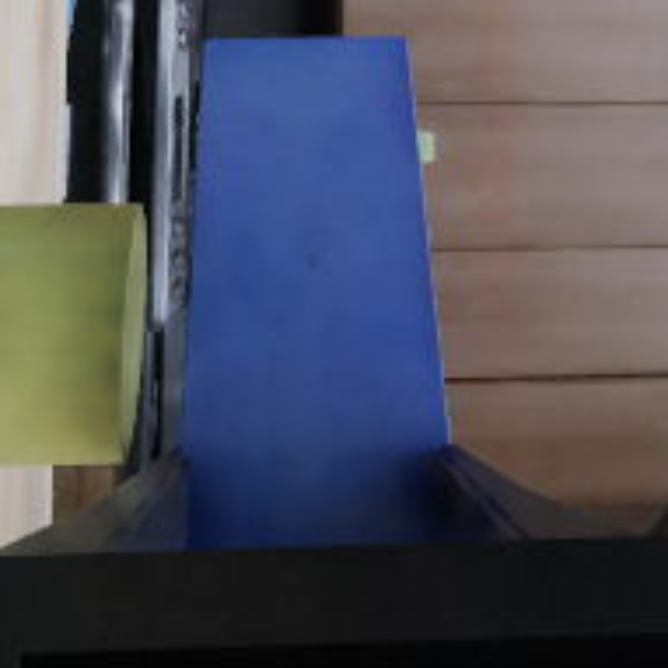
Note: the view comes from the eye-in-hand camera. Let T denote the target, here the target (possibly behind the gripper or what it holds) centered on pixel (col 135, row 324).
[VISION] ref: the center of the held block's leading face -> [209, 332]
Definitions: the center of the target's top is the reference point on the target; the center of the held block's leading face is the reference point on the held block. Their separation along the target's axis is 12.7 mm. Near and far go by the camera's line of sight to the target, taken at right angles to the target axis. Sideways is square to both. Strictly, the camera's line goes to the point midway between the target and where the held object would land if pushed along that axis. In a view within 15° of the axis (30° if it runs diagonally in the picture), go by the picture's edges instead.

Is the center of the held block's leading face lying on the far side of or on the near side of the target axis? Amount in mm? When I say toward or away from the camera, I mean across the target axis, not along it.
Hard to tell from this view: somewhere between 16 mm to the near side and 9 mm to the far side. A closer look or another angle would help.
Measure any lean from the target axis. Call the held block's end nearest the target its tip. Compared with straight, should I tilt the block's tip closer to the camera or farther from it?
Closer to the camera.
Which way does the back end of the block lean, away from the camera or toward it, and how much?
Toward the camera, 3 degrees.
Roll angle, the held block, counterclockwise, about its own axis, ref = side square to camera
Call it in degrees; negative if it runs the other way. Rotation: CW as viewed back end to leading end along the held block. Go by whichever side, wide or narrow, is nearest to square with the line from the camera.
-11
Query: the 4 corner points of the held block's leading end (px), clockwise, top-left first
[202, 33], [229, 182], [215, 623], [167, 628]
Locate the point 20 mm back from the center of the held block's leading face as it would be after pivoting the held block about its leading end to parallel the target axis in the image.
[320, 329]
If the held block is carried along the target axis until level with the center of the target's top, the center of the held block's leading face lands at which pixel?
[137, 334]
